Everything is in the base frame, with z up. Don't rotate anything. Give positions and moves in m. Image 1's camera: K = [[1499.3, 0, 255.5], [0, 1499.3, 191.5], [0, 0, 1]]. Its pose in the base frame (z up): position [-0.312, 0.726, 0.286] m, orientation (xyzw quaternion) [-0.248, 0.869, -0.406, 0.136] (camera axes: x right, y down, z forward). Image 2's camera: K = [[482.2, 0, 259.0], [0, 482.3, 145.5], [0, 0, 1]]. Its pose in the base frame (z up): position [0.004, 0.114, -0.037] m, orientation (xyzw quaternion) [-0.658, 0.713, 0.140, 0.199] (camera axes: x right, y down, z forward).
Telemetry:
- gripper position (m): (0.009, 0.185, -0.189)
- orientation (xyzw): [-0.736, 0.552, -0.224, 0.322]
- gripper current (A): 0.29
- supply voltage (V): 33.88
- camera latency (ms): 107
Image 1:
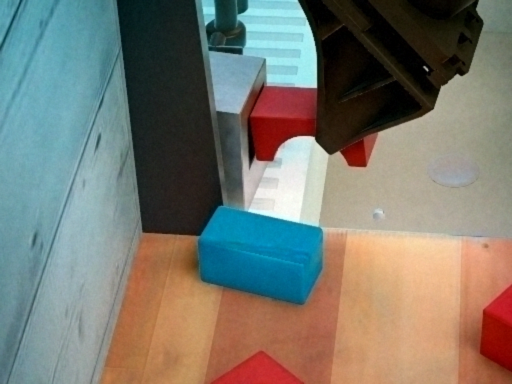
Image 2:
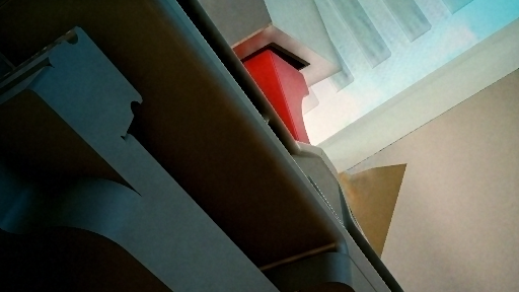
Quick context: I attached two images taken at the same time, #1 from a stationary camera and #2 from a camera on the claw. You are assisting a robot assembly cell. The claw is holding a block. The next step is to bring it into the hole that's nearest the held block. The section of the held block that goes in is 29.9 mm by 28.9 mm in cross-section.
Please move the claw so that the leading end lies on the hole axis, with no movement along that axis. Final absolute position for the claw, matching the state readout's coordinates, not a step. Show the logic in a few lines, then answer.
Now at (0.009, 0.185, -0.189)
Move by (0.000, 0.000, -0.002)
x: 0.009 + 0.000 = 0.009
y: 0.185 + 0.000 = 0.185
z: -0.189 - 0.002 = -0.191
=> (0.009, 0.185, -0.191)
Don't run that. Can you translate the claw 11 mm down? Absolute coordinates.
(0.009, 0.185, -0.200)
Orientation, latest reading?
[-0.736, 0.552, -0.224, 0.322]
